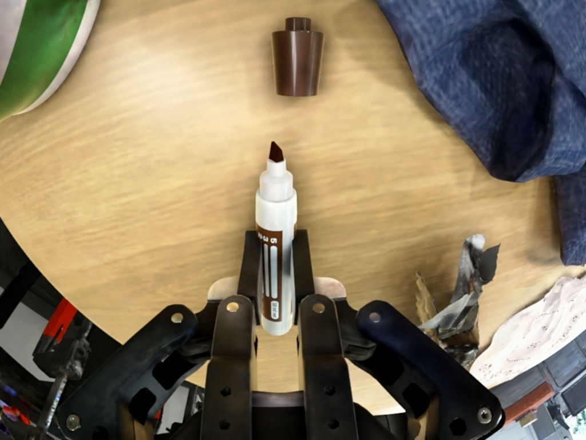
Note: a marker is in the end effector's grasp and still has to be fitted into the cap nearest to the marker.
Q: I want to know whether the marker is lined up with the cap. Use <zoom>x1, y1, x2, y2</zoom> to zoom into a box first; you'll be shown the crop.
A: <zoom>190, 60, 360, 230</zoom>
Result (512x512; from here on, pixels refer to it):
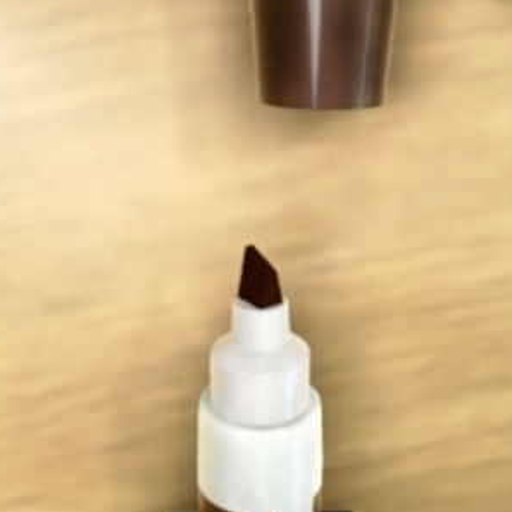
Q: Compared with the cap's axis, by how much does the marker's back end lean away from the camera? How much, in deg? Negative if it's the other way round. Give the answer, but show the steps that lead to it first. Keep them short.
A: Leading end at x=258, y=249
30 mm back along its center line: x=257, y=456
If it were straight, that would be at x=260, y=467
The difference has a component of 10.0 px away from the camera
At about 3.8 px/mm, that's 10.0 / 3.8 = 2.6 mm
Its back end leans asin(2.6 / 30) = 5° that way, so its leading end points towards the camera
Final answer: 5
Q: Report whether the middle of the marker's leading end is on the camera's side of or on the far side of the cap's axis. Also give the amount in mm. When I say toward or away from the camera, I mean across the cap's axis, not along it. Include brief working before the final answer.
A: Leading end at x=258, y=249, cap at x=321, y=102
Gap along the axis ≈ 16.5 mm
Pushed straight in, it lands at x=258, y=111
Its miss has a component of 9.3 px towards the camera
Scale that way ≈ 1.05 px/mm
Offset = 9.3 / 1.05 = 8.9 mm
Final answer: 8.9 mm to the camera's side
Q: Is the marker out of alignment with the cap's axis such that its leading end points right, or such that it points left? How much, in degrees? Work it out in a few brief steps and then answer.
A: Leading end at x=258, y=249
30 mm back along its center line: x=257, y=456
If it were straight, that would be at x=260, y=467
The difference has a component of 3.5 px left
At about 7.4 px/mm, that's 3.5 / 7.4 = 0.5 mm
Its back end leans asin(0.5 / 30) = 1° that way, so its leading end points right
Final answer: 1 degree right
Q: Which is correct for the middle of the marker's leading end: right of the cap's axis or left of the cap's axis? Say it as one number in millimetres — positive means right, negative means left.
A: -7.4
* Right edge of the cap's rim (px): x=378, y=104
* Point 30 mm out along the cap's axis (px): x=316, y=327
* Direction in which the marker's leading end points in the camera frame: [0.04, -0.80, -0.60]
